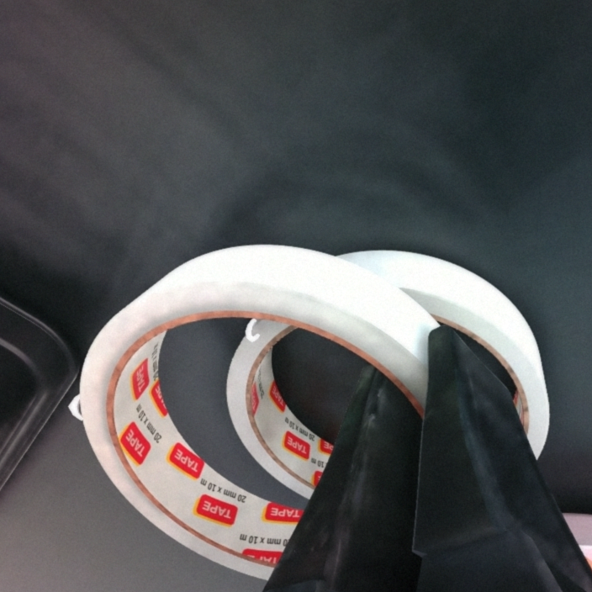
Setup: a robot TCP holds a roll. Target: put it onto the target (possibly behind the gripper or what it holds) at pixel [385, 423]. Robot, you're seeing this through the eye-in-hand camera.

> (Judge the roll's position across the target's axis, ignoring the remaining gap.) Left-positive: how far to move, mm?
-22.9 mm
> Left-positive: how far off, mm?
22.9 mm
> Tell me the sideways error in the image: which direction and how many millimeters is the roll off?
Left, 22.9 mm
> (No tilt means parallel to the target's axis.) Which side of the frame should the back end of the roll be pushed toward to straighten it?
Right
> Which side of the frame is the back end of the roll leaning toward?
Left
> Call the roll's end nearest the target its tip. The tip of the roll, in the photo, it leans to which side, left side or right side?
right
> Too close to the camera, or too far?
Too close.
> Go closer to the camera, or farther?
Farther.
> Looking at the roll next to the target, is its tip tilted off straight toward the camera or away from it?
Its tip is tilted off away from the camera.
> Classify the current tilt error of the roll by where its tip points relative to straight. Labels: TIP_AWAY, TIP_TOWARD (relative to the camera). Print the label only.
TIP_AWAY
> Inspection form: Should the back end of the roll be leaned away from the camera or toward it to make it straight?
The back end should be leaned 3° away from the camera.
